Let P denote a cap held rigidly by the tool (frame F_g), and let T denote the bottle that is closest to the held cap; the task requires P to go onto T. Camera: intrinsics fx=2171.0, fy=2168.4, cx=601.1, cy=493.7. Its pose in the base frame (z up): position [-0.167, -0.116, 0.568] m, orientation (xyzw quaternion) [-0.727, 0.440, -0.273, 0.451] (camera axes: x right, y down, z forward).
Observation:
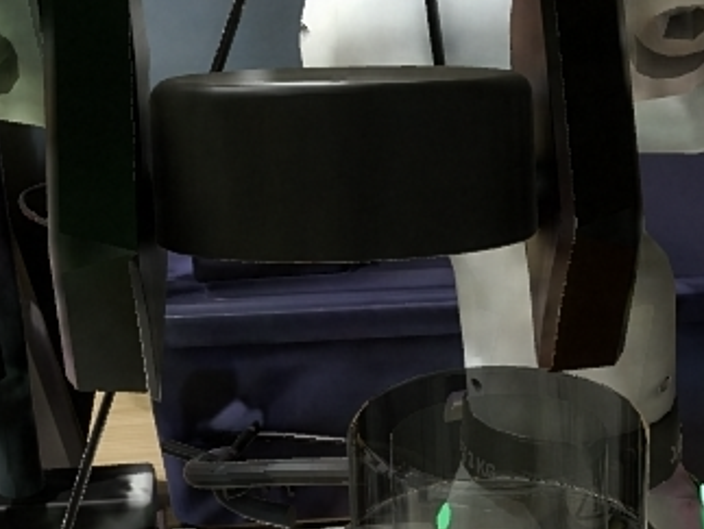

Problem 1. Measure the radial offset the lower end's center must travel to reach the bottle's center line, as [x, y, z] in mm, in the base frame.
[2.7, -11.7, 0.0]

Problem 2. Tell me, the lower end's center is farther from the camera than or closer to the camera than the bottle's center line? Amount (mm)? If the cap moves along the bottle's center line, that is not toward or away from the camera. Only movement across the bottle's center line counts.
4.1 mm farther

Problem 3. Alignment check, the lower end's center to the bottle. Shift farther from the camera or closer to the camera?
Closer

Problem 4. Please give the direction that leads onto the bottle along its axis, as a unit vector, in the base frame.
[0.00, 0.00, -1.00]

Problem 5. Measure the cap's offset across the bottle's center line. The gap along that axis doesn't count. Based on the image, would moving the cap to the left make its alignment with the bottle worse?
Yes

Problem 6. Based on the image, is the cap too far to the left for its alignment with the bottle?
Yes

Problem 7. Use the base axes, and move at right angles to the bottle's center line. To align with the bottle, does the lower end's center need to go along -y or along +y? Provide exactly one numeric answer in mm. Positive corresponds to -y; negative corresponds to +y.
+11.7

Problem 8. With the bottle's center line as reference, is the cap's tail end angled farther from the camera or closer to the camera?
Farther

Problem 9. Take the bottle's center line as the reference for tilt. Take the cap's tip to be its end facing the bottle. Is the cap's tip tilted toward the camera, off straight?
Yes.

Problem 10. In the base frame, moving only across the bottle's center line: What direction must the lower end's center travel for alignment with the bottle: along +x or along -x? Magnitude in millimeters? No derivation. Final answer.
2.7 mm +x

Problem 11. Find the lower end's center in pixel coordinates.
(348, 237)

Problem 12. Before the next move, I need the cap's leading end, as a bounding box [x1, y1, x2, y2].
[157, 215, 538, 263]

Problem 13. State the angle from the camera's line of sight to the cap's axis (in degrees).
83

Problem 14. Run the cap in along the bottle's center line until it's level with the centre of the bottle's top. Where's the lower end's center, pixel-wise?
(358, 403)
